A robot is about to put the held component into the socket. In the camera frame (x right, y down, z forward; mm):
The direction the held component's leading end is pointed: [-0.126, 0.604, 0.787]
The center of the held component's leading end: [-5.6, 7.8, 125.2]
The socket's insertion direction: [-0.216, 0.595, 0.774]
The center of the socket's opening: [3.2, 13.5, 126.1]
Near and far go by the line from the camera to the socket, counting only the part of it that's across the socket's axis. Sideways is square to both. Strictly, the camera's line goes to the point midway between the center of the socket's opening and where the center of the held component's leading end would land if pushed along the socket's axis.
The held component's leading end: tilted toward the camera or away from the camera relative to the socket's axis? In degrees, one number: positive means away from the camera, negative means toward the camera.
2

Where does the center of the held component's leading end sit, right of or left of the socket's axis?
Left

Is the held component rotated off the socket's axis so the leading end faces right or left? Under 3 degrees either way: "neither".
Right
